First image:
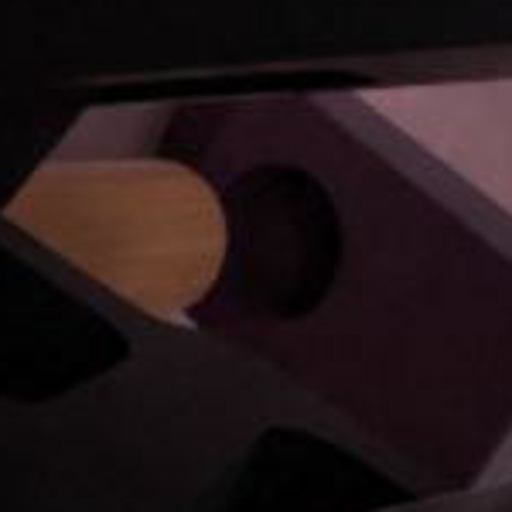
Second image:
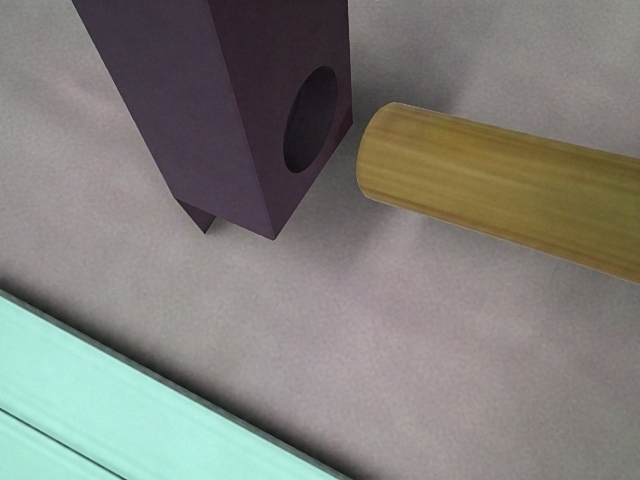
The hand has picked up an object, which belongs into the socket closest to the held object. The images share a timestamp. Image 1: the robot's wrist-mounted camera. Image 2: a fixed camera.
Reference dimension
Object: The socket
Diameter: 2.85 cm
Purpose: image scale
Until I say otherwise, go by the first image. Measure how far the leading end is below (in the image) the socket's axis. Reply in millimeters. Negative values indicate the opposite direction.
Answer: -1
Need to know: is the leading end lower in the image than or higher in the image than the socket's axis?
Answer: Higher
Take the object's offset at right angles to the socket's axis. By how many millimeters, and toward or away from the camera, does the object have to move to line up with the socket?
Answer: 15 mm toward the camera.
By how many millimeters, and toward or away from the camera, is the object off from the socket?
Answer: 15 mm away from the camera.
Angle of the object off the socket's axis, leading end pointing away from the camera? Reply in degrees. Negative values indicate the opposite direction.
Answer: +12
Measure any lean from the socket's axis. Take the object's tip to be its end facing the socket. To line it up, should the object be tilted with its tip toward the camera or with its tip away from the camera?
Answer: Tilt it 12° with its tip toward the camera.
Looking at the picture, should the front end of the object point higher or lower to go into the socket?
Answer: lower
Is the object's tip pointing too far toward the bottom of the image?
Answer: No
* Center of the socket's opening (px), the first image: (272,241)
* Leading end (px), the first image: (159,236)
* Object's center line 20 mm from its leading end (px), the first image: (111,243)
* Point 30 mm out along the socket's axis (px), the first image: (183,242)
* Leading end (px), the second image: (380,150)
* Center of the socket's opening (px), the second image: (312,121)
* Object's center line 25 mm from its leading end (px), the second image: (464,173)
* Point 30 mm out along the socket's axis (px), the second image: (419,158)
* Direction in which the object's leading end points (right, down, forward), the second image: [-0.80, -0.32, 0.51]
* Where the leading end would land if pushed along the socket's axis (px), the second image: (329,132)
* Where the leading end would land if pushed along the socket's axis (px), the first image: (205,236)
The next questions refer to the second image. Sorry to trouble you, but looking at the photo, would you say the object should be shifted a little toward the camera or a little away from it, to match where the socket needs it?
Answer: toward
